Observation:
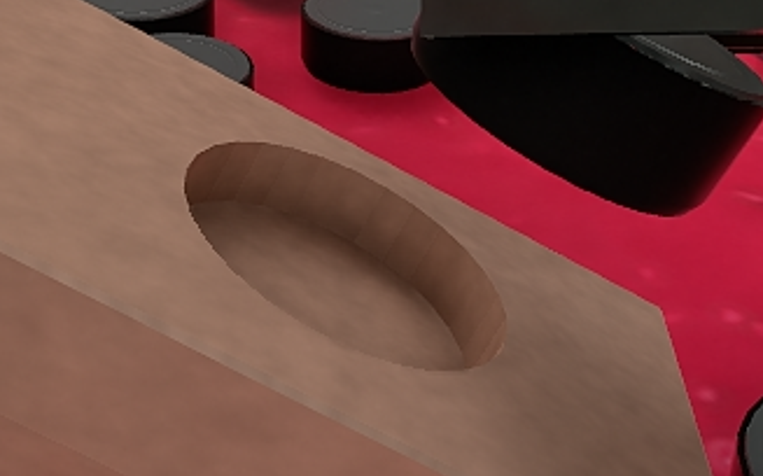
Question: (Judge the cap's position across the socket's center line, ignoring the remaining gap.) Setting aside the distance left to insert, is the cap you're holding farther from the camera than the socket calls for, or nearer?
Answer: Farther

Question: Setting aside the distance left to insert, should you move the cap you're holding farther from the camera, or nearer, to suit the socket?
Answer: Nearer

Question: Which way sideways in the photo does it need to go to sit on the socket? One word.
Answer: left

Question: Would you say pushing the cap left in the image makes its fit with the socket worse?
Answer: No
